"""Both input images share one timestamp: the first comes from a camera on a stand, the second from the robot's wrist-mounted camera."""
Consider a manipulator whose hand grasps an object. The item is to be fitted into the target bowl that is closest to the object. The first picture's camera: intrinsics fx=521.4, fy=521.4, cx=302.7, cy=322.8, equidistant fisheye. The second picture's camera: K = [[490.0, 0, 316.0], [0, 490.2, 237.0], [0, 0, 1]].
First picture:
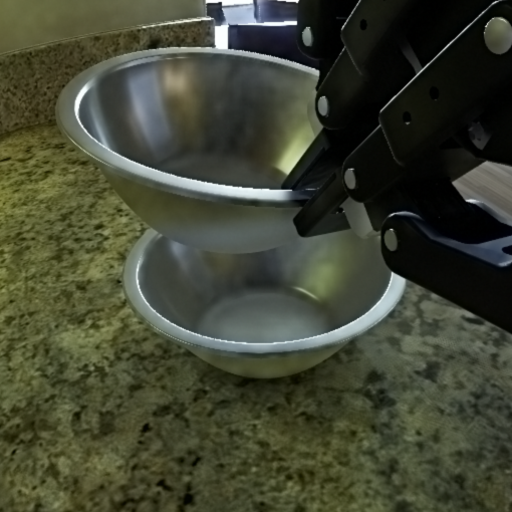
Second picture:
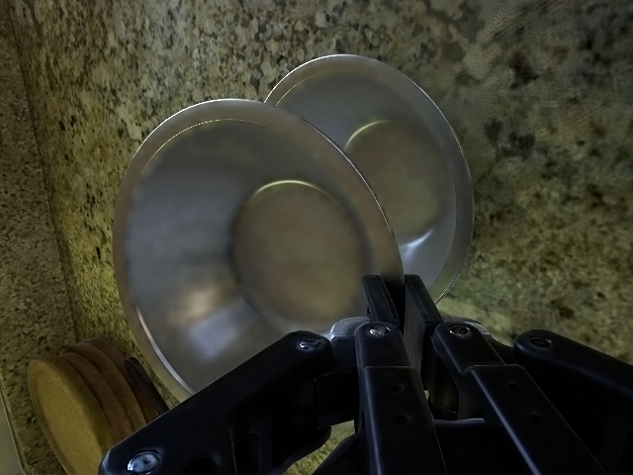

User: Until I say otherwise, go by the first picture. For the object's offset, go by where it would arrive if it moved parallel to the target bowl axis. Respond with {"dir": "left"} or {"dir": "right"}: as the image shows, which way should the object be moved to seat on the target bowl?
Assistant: {"dir": "right"}
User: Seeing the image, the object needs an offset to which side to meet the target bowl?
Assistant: The right
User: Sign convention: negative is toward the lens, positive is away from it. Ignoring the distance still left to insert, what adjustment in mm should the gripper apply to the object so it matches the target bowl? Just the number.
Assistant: 7.1
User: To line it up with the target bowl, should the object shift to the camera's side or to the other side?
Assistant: the other side
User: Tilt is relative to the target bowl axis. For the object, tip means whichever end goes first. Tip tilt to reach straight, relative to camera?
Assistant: 7° toward the camera.
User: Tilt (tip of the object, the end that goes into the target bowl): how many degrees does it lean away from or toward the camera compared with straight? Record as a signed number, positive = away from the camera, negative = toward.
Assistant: 7°
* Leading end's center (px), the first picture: (221, 201)
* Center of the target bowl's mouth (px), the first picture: (264, 255)
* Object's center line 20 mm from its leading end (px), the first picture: (227, 163)
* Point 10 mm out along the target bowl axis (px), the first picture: (263, 238)
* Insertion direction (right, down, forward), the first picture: [-0.02, 0.76, 0.65]
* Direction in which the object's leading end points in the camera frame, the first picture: [-0.22, 0.68, 0.70]
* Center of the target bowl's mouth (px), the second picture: (340, 200)
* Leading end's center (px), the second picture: (296, 256)
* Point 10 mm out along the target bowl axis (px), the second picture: (328, 204)
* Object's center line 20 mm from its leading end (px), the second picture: (273, 266)
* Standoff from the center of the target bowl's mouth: 34.3 mm
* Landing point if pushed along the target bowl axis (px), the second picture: (340, 236)
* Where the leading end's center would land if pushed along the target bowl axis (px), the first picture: (226, 265)
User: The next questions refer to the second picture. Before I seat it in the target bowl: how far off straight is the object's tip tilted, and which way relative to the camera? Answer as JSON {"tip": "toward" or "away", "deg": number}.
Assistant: {"tip": "away", "deg": 13}
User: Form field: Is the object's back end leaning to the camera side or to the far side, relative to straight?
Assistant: The back end leans 13° to the camera side.
